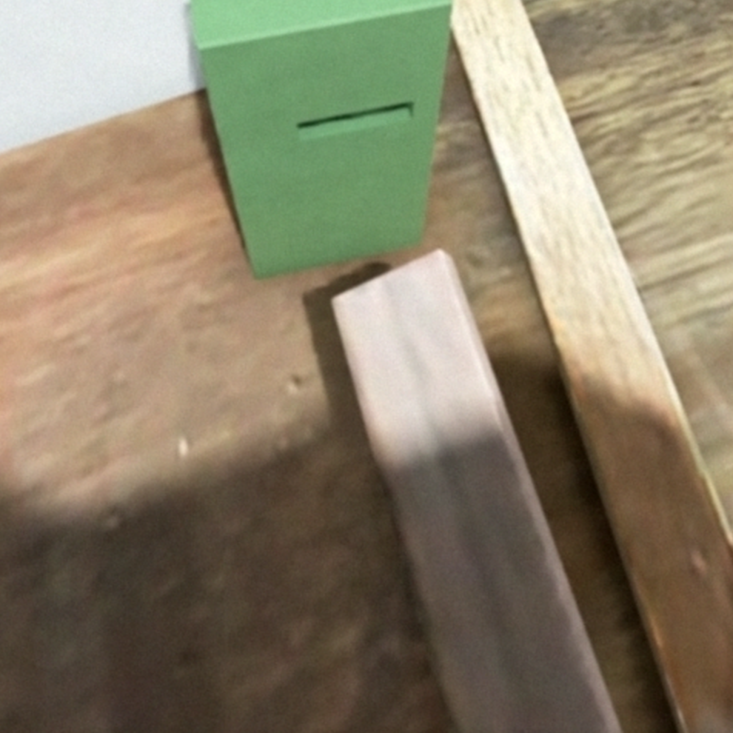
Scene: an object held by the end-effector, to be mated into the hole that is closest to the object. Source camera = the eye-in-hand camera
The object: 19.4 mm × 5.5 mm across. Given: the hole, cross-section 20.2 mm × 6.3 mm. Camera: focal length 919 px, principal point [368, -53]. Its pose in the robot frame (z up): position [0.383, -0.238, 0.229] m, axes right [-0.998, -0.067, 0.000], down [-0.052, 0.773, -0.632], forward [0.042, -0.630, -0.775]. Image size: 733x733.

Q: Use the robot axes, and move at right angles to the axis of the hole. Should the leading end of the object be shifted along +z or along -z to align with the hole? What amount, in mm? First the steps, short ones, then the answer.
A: Move right ≈ 0.4 mm, along [-0.95, -0.28, 0.10]
Move farther from the camera ≈ -3.0 mm, along [-0.10, -0.03, -0.99]
z: 0.4 × 0.1 + -3.0 × -0.99 = 3.0 mm
Answer: 3.0 mm +z
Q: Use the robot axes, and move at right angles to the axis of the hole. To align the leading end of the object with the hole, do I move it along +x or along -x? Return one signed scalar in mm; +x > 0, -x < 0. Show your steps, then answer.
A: Move right ≈ 0.4 mm, along [-0.95, -0.28, 0.10]
Move farther from the camera ≈ -3.0 mm, along [-0.10, -0.03, -0.99]
x: 0.4 × -0.95 + -3.0 × -0.1 = -0.1 mm
Answer: -0.1
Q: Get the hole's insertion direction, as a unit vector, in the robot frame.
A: [0.28, -0.96, 0.00]
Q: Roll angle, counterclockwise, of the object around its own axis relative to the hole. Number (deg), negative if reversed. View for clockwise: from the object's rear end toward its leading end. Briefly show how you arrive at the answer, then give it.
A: Across its leading end, its midline runs from [336, 301] to [445, 251]
Matched to the hole, that would run from [330, 294] to [448, 258]
So it's rolled about 25° counterclockwise
Answer: 25
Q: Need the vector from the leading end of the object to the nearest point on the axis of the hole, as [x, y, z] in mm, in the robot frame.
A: [-0.1, 0.0, 3.1]
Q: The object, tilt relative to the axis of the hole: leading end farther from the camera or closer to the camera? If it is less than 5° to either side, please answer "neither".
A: neither
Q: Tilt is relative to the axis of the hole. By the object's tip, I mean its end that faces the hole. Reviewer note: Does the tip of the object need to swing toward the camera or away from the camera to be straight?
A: The tip needs to swing 2° away from the camera.
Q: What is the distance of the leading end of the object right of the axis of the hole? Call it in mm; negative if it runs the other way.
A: -0.4
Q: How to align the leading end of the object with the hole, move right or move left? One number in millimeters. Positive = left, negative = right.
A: -0.4
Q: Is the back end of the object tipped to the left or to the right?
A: right
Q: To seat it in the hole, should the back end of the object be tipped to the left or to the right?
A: left
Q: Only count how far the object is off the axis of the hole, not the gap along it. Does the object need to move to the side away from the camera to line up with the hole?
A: No
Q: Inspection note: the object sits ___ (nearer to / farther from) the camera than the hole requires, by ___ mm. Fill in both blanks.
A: Farther from, 3.0 mm
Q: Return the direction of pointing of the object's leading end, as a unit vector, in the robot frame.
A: [0.35, -0.94, 0.02]
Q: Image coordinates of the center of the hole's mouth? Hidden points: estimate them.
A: [355, 121]
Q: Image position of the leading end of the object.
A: [390, 276]
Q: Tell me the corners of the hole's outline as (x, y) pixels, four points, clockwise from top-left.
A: [296, 123], [413, 100], [412, 119], [298, 141]
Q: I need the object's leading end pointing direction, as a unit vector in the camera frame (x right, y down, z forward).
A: [-0.29, -0.76, 0.59]
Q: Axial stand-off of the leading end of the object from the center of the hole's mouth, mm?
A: 26.1 mm
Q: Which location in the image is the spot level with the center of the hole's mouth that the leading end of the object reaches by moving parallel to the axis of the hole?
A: [355, 129]
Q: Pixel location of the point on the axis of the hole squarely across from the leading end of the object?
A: [391, 269]
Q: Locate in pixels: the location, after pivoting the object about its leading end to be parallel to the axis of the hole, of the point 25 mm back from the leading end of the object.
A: [432, 451]
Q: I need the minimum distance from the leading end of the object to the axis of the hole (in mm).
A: 3.1
